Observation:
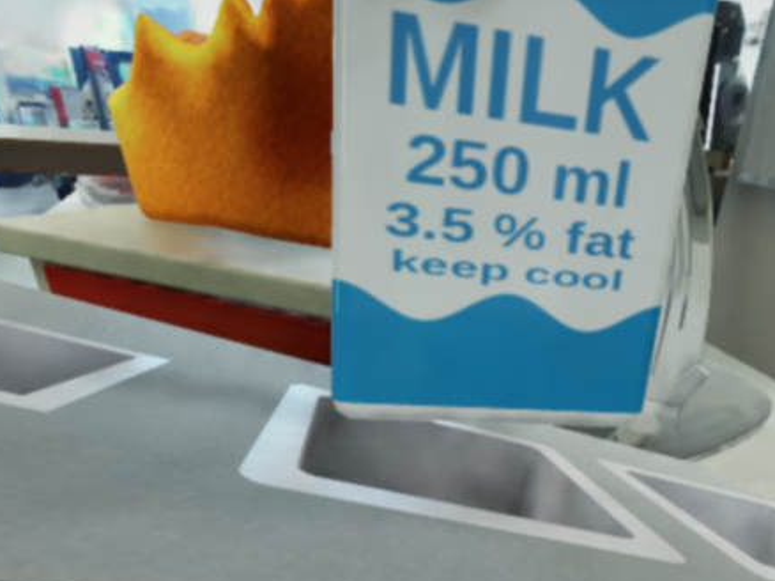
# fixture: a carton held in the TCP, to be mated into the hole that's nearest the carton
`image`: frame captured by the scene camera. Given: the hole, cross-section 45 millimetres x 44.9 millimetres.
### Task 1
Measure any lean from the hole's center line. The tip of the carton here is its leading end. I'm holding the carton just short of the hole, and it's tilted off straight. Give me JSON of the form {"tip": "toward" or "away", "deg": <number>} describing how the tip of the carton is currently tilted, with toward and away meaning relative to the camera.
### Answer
{"tip": "away", "deg": 8.2}
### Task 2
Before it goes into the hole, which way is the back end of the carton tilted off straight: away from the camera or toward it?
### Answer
The back end is tilted 8.2° toward the camera.
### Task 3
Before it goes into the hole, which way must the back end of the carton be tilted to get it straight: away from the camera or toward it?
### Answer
The back end must be tilted 8.2° away from the camera.
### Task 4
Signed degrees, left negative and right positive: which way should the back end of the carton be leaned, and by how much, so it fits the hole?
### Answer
+11.5°
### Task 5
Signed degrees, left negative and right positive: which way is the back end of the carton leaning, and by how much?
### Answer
-11.5°
